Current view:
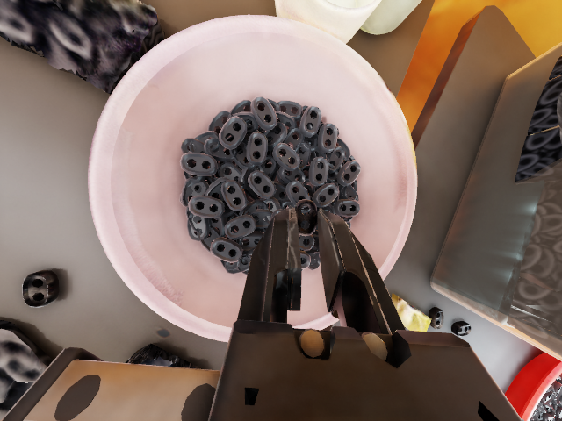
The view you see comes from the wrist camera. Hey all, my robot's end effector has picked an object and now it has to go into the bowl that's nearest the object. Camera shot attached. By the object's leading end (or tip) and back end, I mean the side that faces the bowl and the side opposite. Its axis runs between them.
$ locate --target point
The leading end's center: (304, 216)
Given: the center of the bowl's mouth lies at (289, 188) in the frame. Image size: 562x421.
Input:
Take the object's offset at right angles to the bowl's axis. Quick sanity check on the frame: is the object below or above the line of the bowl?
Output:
Below

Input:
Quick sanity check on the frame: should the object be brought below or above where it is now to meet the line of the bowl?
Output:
Above

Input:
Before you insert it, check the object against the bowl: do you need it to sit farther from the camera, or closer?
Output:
Closer

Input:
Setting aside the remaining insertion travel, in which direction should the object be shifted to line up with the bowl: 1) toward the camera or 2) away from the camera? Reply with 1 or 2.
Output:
1

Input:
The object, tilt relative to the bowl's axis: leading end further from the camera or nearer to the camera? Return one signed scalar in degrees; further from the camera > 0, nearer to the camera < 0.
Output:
16

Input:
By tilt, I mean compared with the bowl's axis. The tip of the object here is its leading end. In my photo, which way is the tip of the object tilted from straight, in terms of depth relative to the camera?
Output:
Away from the camera

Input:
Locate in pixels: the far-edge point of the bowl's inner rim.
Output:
(405, 201)

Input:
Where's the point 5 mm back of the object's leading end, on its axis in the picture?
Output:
(305, 217)

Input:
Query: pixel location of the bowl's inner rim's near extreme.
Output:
(116, 168)

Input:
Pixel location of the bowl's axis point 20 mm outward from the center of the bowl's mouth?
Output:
(300, 186)

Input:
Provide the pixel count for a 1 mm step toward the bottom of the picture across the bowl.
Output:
1.6

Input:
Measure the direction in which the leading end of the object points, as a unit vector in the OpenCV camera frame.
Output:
[0.05, -0.07, 1.00]

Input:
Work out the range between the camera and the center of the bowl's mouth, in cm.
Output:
10.9 cm

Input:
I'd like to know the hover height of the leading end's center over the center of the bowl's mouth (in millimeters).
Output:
4 mm

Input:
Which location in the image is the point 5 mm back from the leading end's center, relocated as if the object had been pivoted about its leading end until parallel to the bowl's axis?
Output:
(307, 217)

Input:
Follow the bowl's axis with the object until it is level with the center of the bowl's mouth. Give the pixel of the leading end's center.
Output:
(302, 216)
